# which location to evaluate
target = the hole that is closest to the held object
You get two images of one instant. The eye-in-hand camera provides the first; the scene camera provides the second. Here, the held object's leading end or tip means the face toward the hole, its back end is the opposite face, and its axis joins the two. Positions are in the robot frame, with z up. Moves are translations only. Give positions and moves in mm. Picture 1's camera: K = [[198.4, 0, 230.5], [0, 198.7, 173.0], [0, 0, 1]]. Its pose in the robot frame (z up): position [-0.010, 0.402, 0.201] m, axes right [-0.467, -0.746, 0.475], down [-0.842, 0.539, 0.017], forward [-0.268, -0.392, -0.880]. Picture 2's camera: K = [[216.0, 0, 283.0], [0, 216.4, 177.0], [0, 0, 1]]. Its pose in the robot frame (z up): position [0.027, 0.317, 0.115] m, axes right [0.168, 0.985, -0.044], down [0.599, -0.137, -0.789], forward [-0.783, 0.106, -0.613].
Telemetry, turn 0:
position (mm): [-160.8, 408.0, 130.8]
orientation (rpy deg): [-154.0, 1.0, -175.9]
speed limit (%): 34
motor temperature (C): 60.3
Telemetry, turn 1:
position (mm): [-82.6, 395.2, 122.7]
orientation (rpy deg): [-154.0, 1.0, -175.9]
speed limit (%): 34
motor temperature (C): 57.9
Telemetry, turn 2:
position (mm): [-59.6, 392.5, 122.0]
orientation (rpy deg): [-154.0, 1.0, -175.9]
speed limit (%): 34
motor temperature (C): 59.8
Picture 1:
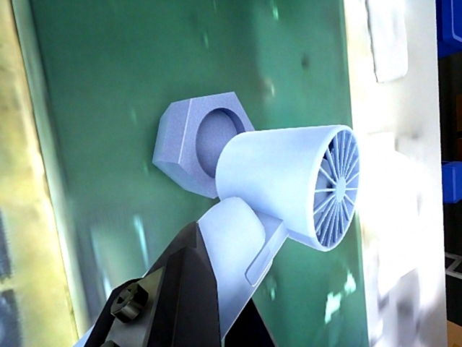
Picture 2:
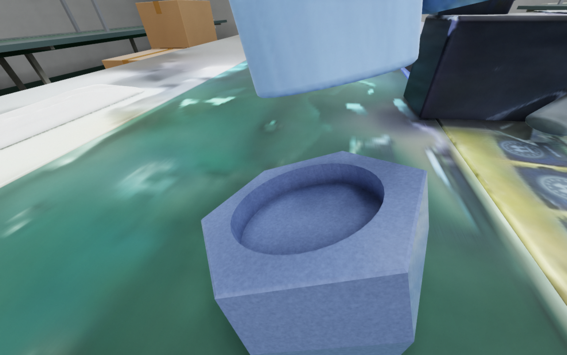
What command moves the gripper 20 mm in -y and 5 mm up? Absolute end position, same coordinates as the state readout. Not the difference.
[-59.6, 372.5, 127.0]
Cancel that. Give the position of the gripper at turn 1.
[-82.6, 395.2, 122.7]
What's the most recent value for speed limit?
34%
